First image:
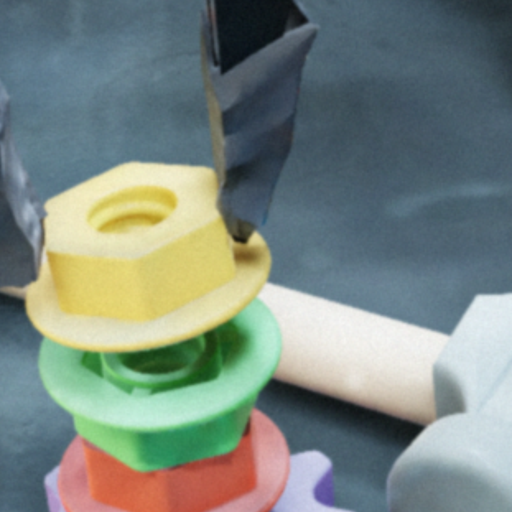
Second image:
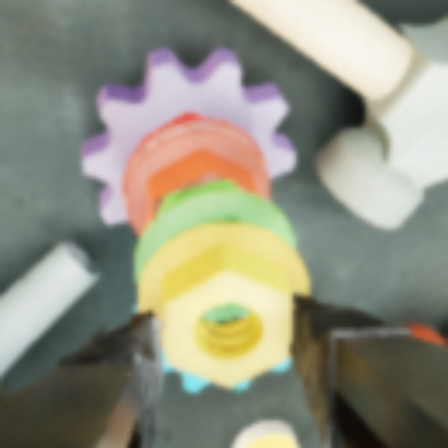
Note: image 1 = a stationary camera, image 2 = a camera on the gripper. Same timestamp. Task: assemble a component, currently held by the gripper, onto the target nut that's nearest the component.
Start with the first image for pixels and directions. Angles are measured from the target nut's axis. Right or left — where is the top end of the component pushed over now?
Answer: It is pushed over to the left.

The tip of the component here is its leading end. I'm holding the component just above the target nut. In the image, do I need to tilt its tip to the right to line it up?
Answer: No

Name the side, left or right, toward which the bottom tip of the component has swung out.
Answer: right

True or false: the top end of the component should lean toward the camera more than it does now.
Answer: True

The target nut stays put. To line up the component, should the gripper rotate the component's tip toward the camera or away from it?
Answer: Rotate the tip 7° away from the camera.
